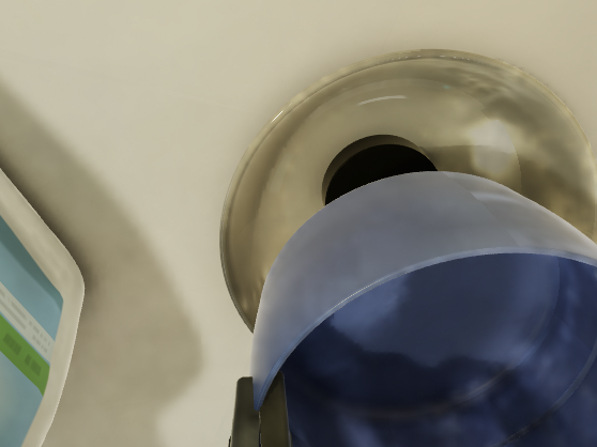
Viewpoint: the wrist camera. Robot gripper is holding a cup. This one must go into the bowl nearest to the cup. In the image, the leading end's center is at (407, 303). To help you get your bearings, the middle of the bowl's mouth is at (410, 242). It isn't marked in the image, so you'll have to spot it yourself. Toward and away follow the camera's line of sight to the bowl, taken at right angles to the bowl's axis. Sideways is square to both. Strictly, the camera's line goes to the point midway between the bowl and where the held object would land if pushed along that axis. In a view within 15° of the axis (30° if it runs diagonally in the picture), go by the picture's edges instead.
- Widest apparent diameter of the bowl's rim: 376 px
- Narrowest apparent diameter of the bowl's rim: 321 px
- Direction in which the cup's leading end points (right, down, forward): [-0.07, -0.51, 0.85]
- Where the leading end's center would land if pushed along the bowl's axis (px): (383, 248)
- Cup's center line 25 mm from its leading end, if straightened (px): (428, 350)

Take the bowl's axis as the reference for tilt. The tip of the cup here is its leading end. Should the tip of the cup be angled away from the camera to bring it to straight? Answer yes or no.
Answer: yes

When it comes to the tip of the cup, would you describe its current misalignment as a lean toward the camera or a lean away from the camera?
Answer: Toward
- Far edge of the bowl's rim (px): (472, 372)
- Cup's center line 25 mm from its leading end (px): (431, 356)
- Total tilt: 6°
